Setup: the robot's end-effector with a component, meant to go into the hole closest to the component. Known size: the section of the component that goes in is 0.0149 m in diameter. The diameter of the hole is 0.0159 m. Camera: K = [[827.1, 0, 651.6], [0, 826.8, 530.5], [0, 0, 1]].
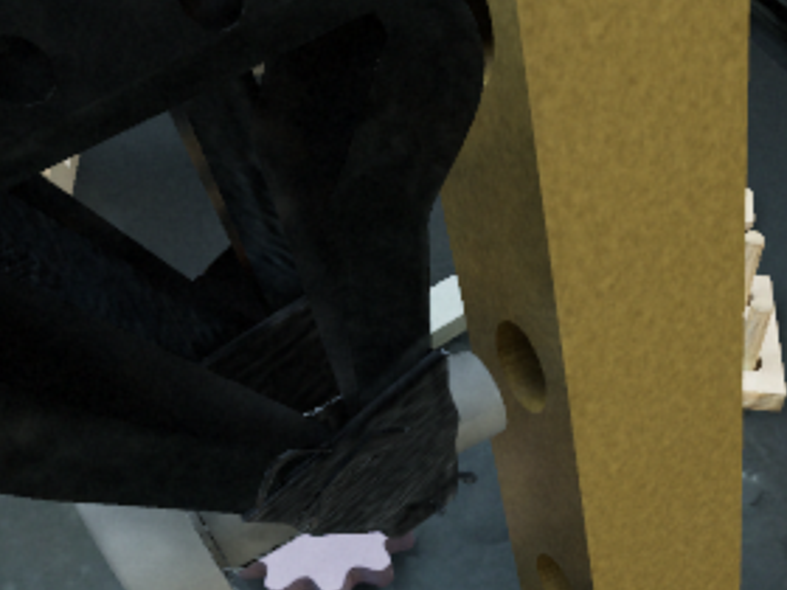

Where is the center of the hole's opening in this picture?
(520,367)
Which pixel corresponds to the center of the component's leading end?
(484,391)
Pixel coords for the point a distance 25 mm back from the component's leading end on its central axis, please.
(337,457)
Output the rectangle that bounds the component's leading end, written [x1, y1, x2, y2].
[461, 349, 507, 430]
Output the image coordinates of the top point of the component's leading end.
(465,350)
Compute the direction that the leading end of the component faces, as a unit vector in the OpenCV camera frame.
[0.79, -0.46, 0.40]
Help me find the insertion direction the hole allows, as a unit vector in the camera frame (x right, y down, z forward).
[0.79, -0.41, 0.45]
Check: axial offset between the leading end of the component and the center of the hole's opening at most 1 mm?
no
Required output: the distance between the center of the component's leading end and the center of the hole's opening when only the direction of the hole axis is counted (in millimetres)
8.0
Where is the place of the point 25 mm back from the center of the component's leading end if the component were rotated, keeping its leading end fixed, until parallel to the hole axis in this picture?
(333,448)
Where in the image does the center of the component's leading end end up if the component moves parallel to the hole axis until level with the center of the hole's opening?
(527,375)
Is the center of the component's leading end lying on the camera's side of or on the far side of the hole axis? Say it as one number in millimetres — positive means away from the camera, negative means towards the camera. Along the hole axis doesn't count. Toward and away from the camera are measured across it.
-1.5
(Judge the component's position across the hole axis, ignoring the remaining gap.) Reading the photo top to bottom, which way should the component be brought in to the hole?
Toward the top
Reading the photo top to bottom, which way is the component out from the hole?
Toward the bottom
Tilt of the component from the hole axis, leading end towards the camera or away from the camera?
towards
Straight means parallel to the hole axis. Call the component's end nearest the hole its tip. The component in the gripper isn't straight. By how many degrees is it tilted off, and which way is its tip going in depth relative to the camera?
2.5°, tip toward the camera
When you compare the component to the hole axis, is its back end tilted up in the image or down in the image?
down
